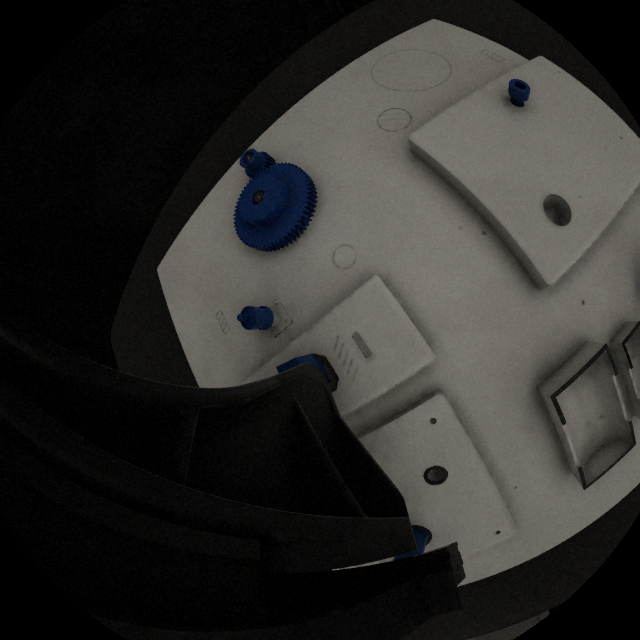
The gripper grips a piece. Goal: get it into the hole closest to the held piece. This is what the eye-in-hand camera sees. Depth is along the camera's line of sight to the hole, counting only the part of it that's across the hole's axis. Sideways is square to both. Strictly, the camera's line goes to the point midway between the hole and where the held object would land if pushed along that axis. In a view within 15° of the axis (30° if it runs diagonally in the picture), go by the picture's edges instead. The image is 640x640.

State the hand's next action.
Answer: It's lined up and straight, so slide it straight in.
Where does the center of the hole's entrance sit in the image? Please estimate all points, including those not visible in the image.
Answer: (321, 374)
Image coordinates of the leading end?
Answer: (319, 373)
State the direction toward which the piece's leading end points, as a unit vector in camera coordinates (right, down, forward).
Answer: [0.42, 0.01, 0.91]
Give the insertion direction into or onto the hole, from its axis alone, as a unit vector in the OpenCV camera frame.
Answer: [0.44, 0.01, 0.90]
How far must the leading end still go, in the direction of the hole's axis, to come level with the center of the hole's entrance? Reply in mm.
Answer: 1.4 mm
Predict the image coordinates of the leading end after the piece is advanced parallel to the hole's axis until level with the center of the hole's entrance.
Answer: (321, 373)
